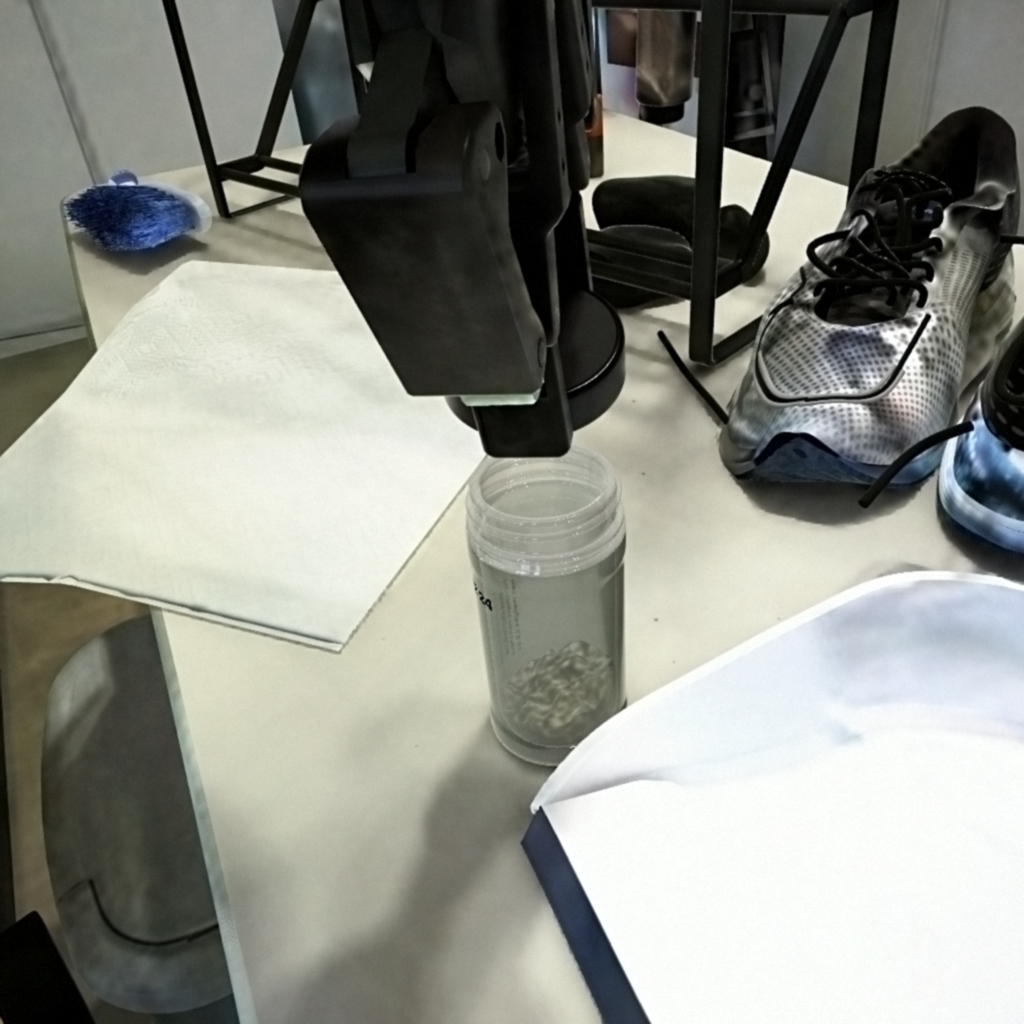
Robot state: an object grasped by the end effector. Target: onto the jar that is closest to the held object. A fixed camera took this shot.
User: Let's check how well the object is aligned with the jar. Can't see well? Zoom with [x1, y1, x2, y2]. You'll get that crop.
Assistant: [360, 220, 720, 580]
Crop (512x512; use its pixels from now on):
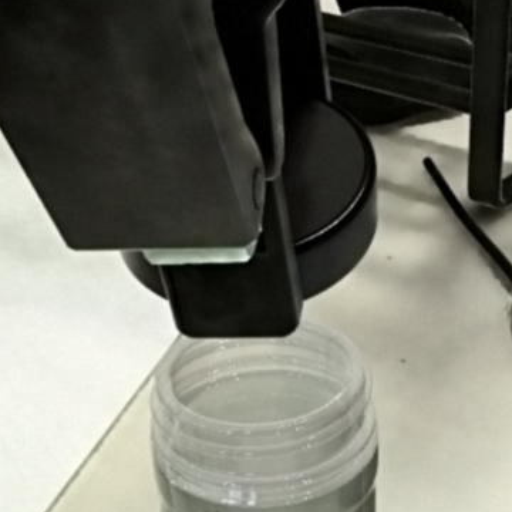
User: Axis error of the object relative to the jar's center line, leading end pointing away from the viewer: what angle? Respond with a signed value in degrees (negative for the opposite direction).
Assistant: 15.4
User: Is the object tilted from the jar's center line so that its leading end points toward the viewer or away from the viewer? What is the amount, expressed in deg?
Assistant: Away, 15.4°
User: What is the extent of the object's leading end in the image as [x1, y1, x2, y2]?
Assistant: [117, 134, 377, 315]
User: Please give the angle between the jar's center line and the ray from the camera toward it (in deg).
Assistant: 56.3°
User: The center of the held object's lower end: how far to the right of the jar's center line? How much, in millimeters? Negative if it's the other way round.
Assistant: -0.4
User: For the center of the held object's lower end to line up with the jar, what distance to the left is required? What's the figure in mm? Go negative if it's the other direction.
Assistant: -0.4
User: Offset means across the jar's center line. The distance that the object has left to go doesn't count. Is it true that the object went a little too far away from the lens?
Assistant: Yes
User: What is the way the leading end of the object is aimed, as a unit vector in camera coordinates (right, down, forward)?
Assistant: [0.10, 0.62, 0.78]
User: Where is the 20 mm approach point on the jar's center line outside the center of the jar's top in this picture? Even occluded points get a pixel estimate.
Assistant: (252, 281)
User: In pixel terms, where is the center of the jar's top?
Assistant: (258, 367)
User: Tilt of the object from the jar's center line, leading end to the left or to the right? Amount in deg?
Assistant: Right, 1.7°
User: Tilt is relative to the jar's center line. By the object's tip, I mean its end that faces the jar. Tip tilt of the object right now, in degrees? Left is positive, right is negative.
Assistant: -1.7°
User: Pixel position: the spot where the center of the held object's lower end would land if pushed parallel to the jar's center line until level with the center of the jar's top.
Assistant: (256, 357)
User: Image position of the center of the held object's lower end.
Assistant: (246, 219)
